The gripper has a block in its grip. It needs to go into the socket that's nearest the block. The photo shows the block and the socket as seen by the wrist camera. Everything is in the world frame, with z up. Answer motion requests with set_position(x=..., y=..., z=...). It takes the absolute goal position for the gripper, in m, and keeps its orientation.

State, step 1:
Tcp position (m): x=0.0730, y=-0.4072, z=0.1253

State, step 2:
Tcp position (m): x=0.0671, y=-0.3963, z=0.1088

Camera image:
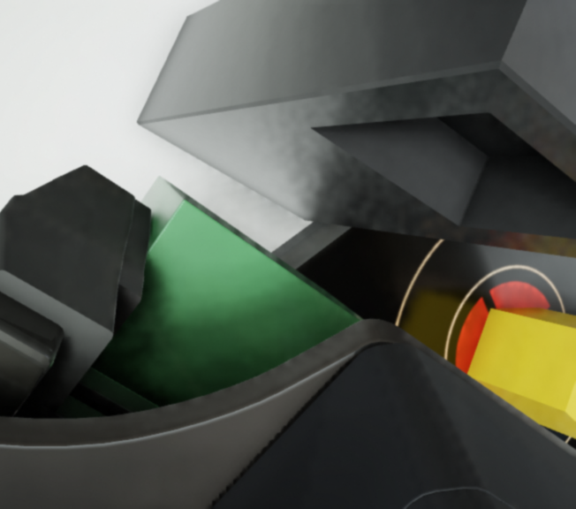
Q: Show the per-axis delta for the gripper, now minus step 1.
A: x=-0.0059, y=0.0109, z=-0.0165
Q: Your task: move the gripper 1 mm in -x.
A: set_position(x=0.0661, y=-0.3963, z=0.1088)
